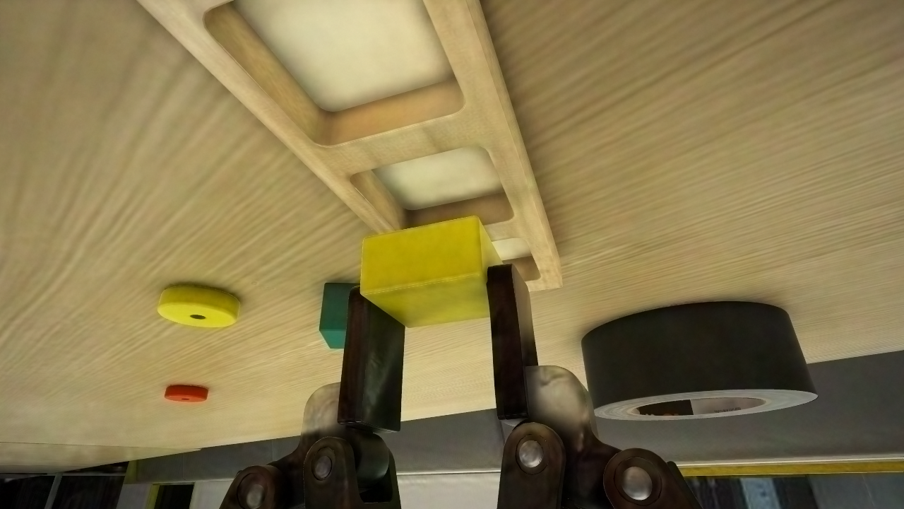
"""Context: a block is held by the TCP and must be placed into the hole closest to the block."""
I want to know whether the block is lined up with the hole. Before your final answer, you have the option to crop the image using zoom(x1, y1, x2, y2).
zoom(310, 110, 590, 390)
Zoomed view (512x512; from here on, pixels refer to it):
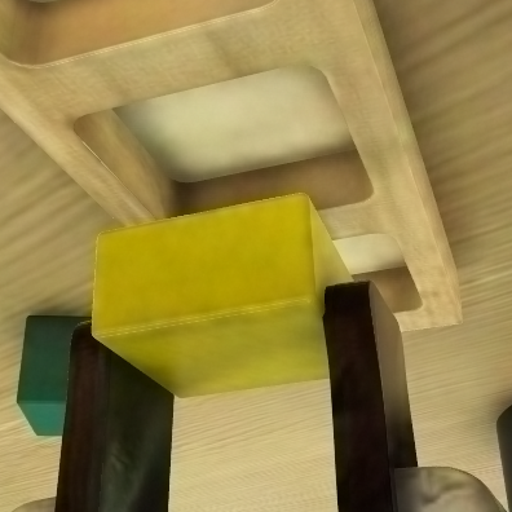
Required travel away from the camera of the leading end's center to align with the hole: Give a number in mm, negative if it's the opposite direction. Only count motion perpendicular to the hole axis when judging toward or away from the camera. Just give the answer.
-1.6
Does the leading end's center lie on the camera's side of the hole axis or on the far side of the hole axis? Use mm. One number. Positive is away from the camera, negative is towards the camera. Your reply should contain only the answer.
1.6
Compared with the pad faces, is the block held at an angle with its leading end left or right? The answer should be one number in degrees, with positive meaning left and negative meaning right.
0
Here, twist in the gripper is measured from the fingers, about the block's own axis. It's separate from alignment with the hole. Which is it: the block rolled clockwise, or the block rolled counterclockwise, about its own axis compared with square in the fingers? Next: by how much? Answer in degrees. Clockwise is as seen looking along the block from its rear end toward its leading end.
Clockwise, 2°
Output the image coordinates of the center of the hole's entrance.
(233, 163)
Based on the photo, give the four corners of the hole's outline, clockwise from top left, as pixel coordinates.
(62, 120), (319, 59), (378, 200), (172, 238)
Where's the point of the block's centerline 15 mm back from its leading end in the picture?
(236, 347)
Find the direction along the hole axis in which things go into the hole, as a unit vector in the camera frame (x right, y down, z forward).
[-0.01, -0.89, 0.45]
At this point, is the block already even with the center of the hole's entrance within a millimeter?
No
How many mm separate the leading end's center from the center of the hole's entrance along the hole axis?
16.1 mm
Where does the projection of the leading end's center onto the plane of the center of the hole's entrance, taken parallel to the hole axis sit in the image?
(234, 169)
